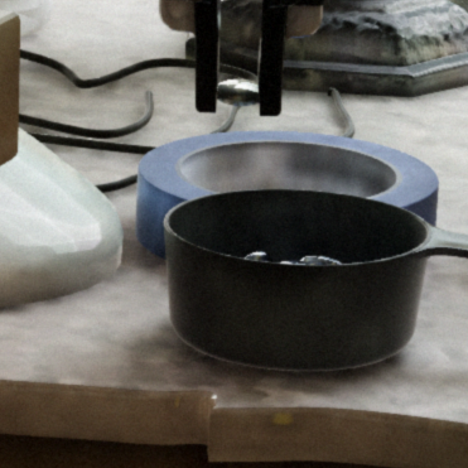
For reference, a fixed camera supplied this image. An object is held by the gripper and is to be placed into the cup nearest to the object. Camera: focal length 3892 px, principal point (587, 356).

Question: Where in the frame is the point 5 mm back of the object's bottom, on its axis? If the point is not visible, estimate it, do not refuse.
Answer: (240, 89)
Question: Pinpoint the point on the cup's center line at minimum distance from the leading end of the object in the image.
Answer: (304, 115)
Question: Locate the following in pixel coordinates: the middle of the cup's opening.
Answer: (298, 226)
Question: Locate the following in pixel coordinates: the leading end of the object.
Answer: (239, 104)
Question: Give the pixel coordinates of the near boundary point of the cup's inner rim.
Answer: (297, 264)
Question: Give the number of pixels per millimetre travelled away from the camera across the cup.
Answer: 0.9
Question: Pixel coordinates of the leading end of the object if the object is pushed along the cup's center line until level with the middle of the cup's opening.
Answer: (234, 214)
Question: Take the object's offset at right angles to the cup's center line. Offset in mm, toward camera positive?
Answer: -9.1 mm
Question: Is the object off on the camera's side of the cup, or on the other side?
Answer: the other side
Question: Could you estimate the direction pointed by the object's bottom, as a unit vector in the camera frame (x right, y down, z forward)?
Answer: [-0.07, 0.95, 0.32]
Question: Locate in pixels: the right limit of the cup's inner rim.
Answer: (426, 233)
